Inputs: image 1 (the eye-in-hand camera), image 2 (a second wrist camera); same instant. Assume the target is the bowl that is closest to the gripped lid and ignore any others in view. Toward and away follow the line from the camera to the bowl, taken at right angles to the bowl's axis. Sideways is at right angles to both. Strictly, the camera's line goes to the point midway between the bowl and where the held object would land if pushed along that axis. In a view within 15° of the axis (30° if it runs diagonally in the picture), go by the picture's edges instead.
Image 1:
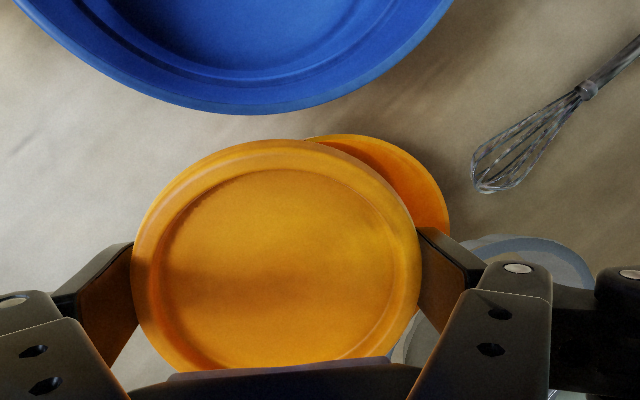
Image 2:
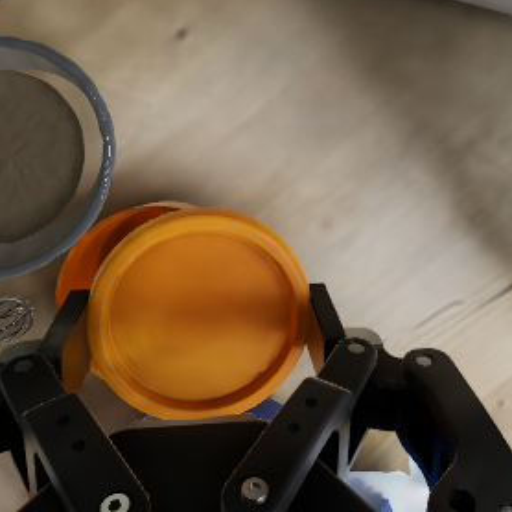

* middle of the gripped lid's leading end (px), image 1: [280, 277]
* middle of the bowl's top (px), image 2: [157, 302]
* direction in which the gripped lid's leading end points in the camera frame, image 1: [-0.10, -0.33, 0.94]
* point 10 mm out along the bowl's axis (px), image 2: [151, 314]
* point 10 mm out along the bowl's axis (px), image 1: [344, 269]
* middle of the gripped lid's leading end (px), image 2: [202, 313]
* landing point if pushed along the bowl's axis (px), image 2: [206, 301]
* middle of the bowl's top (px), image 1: [336, 254]
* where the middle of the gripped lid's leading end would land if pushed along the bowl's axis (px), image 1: [276, 261]
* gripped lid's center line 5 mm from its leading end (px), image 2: [202, 319]
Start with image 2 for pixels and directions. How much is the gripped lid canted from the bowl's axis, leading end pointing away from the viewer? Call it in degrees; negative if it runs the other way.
3
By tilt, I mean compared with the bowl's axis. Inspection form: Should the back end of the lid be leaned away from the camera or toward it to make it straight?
The back end should be leaned 3° away from the camera.
